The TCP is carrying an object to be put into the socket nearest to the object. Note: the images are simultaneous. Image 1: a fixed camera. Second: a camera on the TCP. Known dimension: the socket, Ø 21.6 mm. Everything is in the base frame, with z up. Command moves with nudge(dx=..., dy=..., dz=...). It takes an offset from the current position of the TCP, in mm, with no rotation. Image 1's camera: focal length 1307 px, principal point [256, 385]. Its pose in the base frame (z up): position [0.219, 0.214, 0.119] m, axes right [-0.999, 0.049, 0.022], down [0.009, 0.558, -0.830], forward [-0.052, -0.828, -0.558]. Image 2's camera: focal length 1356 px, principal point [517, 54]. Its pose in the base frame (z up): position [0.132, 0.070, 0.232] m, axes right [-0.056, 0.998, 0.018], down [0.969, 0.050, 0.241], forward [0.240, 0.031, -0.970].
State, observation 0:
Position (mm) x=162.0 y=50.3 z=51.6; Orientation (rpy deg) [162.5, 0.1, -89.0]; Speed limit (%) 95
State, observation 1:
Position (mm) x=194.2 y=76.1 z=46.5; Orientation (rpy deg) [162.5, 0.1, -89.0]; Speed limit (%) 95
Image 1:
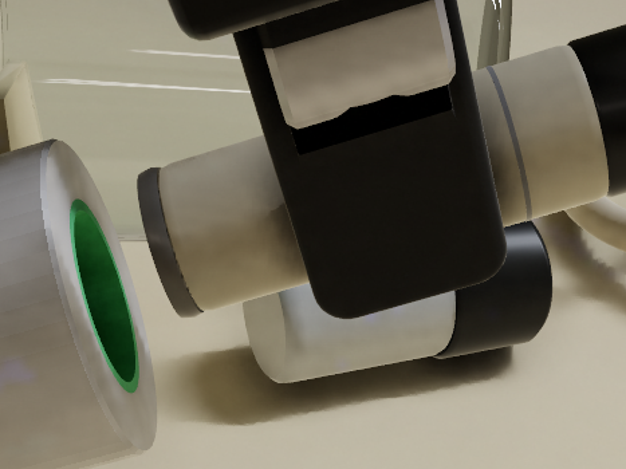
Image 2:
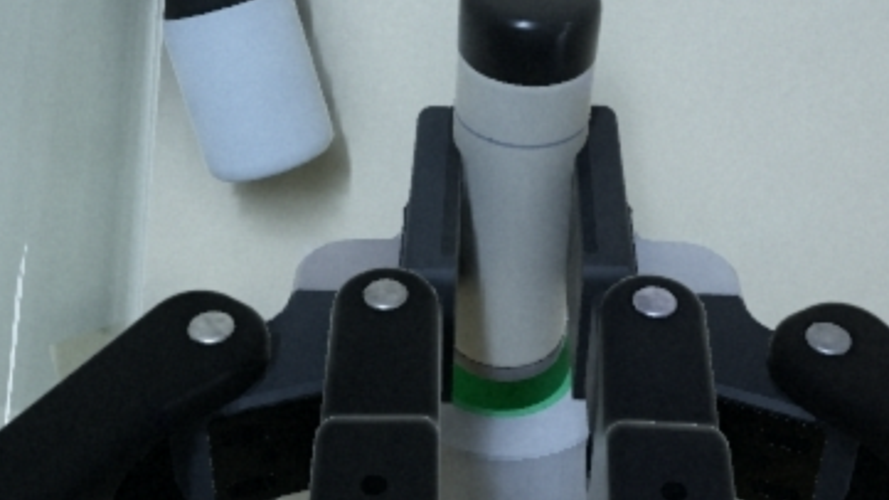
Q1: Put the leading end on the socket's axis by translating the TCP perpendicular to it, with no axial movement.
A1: nudge(dx=-1.3, dy=0.0, dz=-4.3)

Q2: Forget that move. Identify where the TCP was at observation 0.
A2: x=162.0 y=50.3 z=51.6
